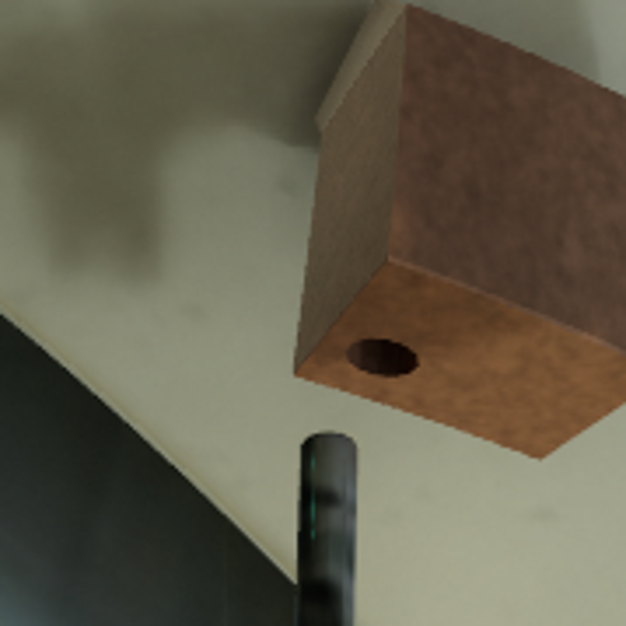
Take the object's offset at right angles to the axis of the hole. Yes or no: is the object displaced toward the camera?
Yes
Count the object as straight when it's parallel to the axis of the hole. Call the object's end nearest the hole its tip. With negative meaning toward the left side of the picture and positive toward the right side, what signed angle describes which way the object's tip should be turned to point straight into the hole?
+5.2°
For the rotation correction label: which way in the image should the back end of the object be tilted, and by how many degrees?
Left, 5.2°
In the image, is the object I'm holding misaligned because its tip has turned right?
No
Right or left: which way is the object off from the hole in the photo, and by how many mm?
Left, 6.4 mm
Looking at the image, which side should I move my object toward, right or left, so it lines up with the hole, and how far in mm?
Right, 6.4 mm
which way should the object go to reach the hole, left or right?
right
